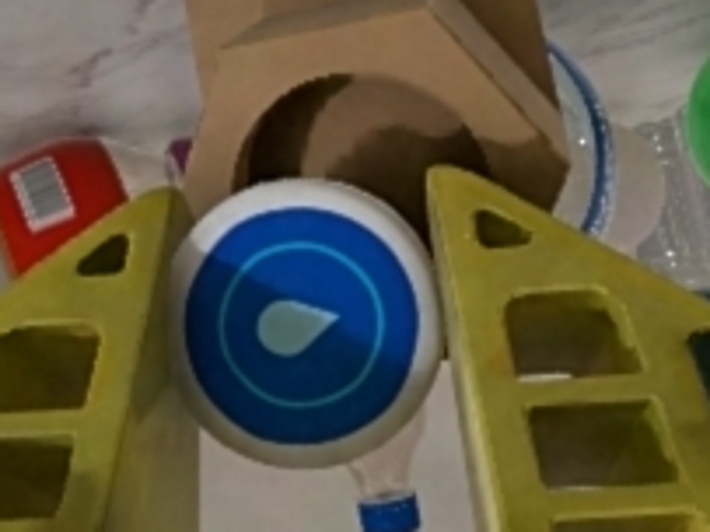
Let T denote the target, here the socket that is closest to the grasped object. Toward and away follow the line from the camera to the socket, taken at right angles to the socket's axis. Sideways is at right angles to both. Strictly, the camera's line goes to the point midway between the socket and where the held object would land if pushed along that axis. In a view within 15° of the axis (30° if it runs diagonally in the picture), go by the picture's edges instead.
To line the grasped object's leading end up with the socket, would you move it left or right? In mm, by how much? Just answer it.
Right, 0.4 mm

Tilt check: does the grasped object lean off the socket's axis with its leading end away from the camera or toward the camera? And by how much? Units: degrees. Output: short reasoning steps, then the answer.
Leading end at [307, 311]
10 mm back along its center line: [303, 319]
If it were straight, that would be at [292, 347]
The difference has a component of 27.3 px toward the camera
At about 8.42 px/mm, that's 27.3 / 8.42 = 3.2 mm
Its back end leans asin(3.2 / 10) = 19° that way, so its leading end points away from the camera
So: Away, 19°

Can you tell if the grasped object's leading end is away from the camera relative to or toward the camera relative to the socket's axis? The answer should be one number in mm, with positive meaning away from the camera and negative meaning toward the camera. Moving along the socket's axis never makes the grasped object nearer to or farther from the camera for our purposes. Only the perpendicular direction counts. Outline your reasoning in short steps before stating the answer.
Leading end at [307, 311], socket at [360, 202]
Gap along the axis ≈ 10.3 mm
Pushed straight in, it lands at [321, 280]
Its miss has a component of 86.7 px away from the camera
Scale that way ≈ 7.56 px/mm
Offset = 86.7 / 7.56 = 11.5 mm
So: 11.5

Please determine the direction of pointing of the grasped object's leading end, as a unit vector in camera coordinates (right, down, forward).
[0.07, 0.07, 0.99]

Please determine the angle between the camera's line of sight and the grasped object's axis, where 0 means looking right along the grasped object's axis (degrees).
6°

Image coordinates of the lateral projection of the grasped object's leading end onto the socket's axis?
[348, 228]
